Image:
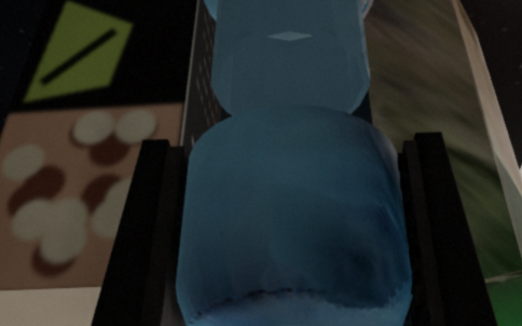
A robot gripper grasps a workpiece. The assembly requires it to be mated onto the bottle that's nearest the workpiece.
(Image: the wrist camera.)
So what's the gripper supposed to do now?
It's lined up and straight, so push it straight on.
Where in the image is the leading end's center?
(293,171)
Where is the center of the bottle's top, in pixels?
(290,85)
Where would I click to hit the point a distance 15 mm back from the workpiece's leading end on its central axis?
(293,244)
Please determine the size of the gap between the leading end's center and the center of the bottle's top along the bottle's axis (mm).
21.5
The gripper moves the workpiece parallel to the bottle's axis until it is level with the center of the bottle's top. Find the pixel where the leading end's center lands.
(291,85)
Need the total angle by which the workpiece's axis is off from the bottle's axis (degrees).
1
